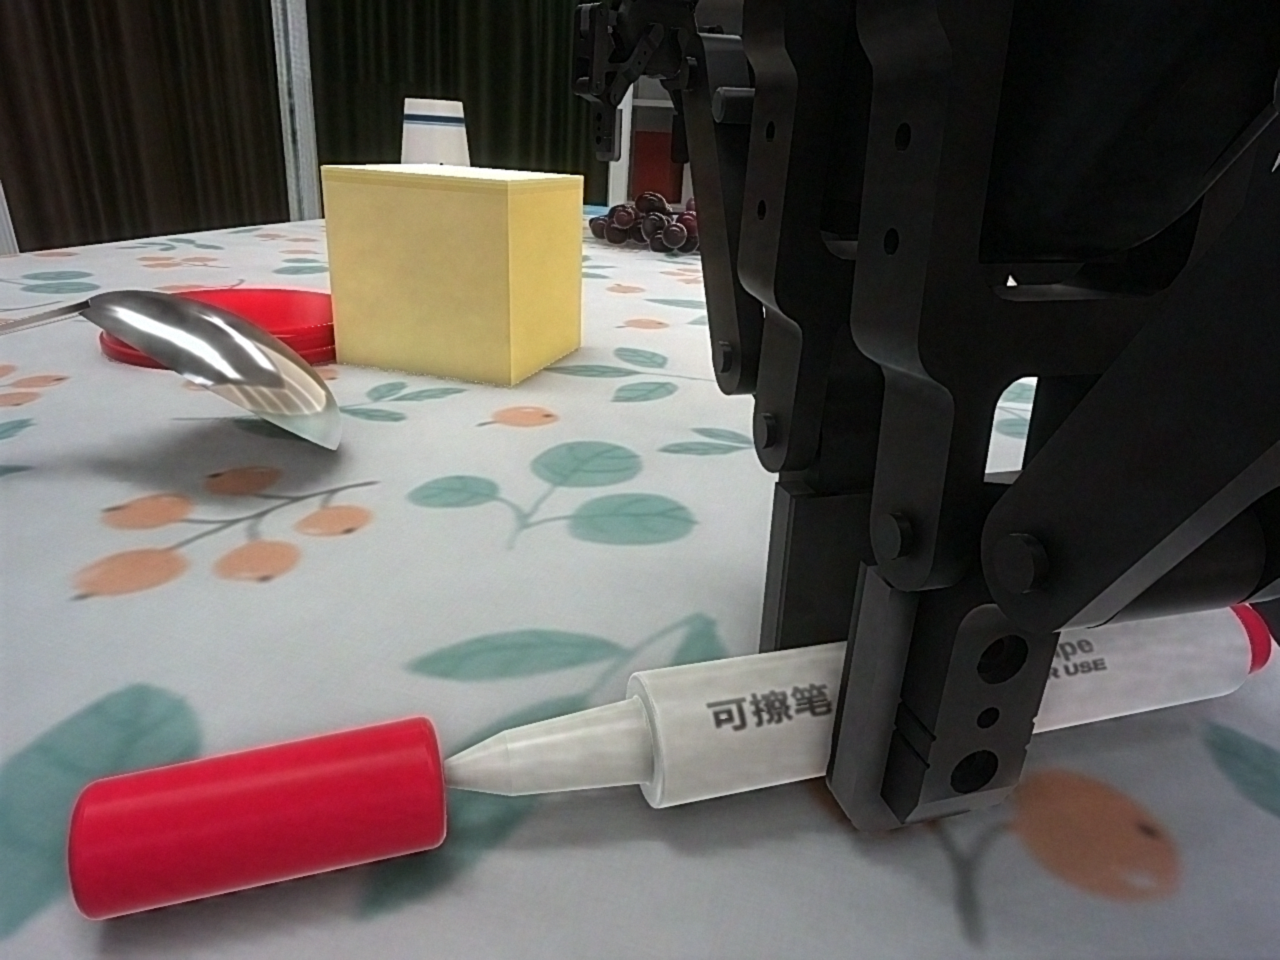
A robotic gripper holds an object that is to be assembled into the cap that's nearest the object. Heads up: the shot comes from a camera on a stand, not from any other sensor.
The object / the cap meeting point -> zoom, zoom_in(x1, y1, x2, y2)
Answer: zoom_in(340, 620, 660, 940)
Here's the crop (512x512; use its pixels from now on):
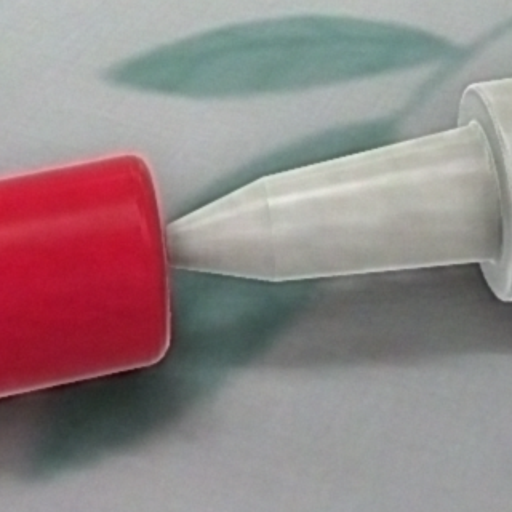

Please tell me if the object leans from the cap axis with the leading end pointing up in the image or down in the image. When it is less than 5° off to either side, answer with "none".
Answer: none

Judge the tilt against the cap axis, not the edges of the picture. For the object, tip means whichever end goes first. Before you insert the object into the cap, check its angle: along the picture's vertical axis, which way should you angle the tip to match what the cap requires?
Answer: Down
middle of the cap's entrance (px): (156, 253)
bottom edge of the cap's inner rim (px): (167, 343)
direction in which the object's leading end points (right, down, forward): [-0.96, 0.09, -0.26]
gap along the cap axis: 0.7 mm
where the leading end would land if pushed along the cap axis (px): (155, 248)
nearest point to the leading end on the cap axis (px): (166, 251)
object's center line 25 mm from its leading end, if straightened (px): (464, 185)
